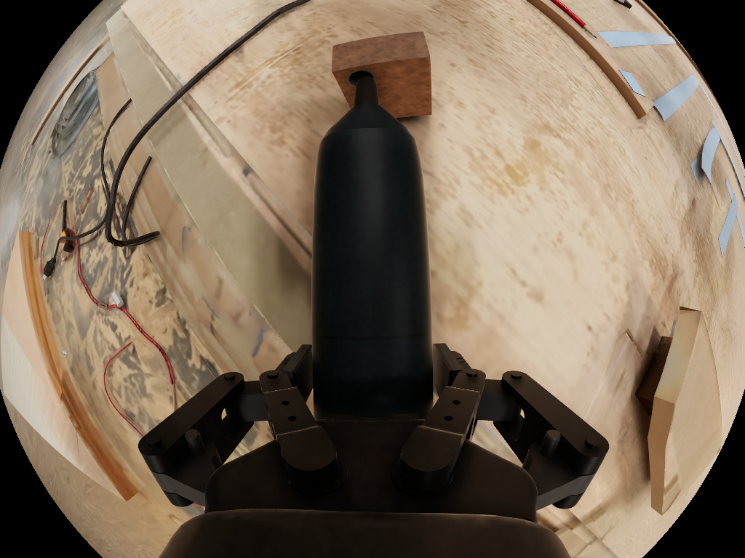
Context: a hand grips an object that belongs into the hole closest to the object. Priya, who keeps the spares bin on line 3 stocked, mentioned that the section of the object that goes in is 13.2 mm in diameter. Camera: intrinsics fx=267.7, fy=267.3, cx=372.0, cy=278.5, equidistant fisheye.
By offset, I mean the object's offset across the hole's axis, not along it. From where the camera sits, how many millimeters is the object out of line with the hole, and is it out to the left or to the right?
2.8 mm, to the right
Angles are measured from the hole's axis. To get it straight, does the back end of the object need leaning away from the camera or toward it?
Away from the camera
